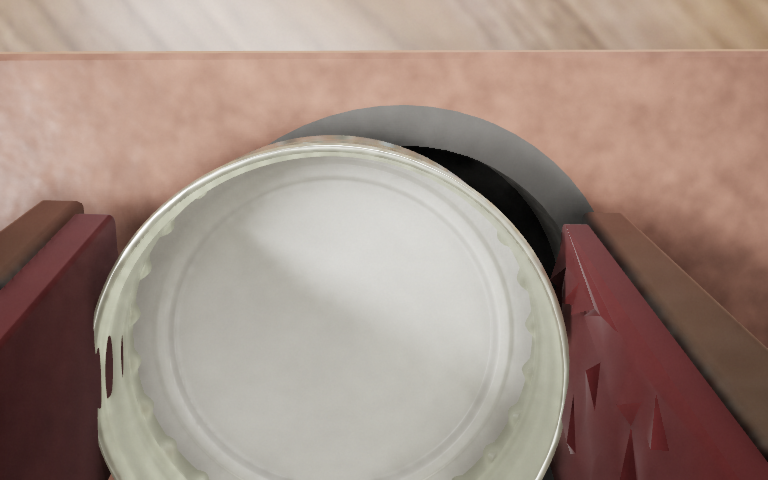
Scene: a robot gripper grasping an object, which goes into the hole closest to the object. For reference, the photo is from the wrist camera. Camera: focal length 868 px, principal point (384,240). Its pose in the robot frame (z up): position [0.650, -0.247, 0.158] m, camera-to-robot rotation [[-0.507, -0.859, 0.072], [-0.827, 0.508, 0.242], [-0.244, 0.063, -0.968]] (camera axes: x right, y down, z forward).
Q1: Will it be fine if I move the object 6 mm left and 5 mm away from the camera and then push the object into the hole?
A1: No. That move goes the wrong way. Tilt the object's tail end 6° right and 4° away from the camera, pivoting on its leading end. Shift the object 6 mm right and 5 mm away from the camera. Then guide it straight in.
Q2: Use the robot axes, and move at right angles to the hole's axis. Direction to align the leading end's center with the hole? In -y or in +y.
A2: -y
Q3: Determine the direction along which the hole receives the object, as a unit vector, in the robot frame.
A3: [0.33, 0.24, -0.91]
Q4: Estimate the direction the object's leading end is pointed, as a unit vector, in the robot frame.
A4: [0.25, 0.16, -0.95]
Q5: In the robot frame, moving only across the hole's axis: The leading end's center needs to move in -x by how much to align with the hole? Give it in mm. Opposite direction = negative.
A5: 5
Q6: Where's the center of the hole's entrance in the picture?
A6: (398,342)
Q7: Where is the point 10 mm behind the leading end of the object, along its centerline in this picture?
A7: (331,370)
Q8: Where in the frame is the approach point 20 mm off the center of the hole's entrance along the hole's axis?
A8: (439,427)
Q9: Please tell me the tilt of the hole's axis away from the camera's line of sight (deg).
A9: 22
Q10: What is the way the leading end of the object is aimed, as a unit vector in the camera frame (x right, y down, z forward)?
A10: [-0.03, -0.20, 0.98]
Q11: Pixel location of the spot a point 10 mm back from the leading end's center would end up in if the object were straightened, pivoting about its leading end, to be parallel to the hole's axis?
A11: (345,372)
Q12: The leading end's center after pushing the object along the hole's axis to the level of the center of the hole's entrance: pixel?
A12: (331,322)
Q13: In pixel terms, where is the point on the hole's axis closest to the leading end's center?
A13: (404,355)
